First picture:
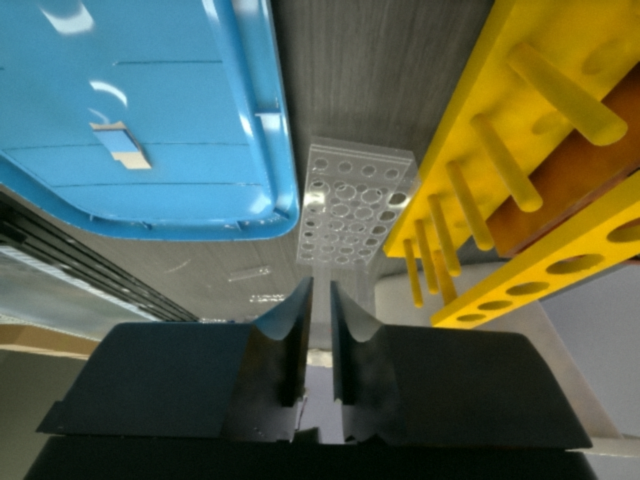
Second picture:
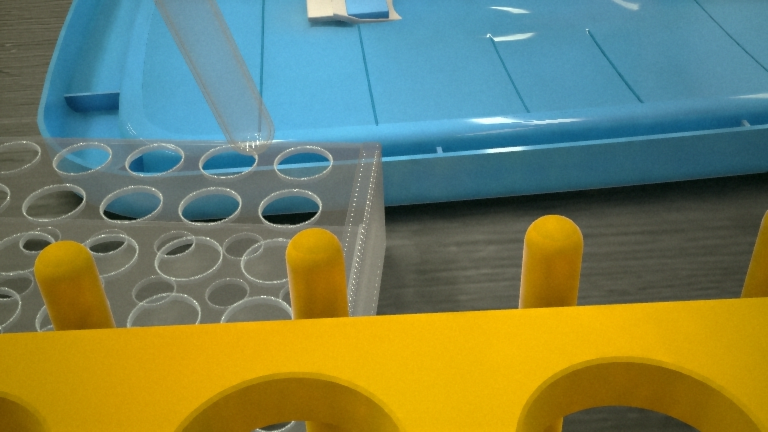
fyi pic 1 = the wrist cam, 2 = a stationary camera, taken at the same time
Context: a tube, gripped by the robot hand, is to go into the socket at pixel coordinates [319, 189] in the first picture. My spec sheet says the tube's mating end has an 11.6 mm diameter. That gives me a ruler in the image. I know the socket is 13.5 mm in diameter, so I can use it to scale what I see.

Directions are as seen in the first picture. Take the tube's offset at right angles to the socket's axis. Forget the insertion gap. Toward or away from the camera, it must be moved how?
Toward the camera

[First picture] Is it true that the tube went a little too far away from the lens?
Yes

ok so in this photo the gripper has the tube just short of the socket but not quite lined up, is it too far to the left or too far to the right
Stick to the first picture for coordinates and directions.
too far to the right

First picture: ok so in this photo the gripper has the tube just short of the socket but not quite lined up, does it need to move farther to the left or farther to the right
farther to the left

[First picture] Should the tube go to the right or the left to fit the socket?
It should go to the left.

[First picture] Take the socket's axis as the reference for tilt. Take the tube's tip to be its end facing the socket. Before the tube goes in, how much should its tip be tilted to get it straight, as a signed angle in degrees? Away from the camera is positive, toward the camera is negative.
+15.5°
